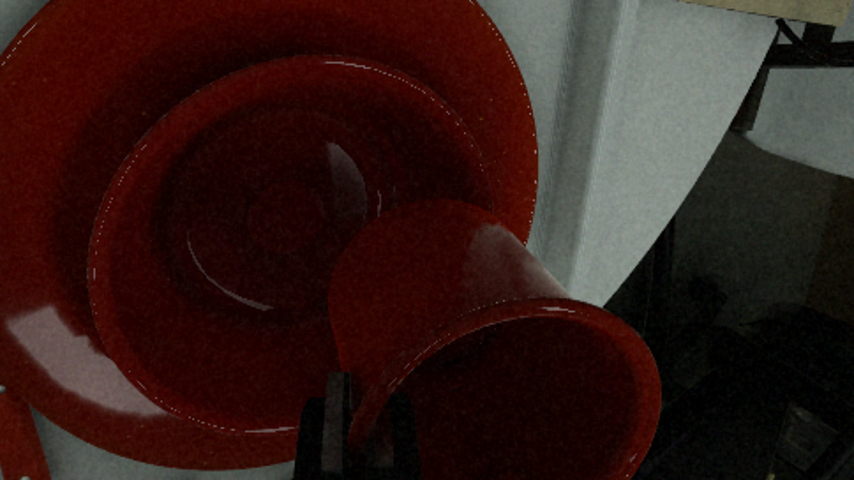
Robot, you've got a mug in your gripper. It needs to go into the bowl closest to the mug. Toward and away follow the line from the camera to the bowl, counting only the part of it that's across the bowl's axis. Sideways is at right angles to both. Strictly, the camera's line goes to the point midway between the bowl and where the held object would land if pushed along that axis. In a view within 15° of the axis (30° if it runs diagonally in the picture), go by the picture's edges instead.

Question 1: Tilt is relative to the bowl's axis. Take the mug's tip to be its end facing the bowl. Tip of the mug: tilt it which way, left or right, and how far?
9° to the left
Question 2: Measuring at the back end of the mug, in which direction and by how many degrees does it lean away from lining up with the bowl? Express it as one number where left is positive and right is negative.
+9°
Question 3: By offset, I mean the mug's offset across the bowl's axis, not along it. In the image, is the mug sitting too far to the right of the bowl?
Yes
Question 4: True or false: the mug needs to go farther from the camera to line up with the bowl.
False
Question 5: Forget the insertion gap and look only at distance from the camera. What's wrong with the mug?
Too far from the camera.
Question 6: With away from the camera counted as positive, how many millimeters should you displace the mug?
-27 mm
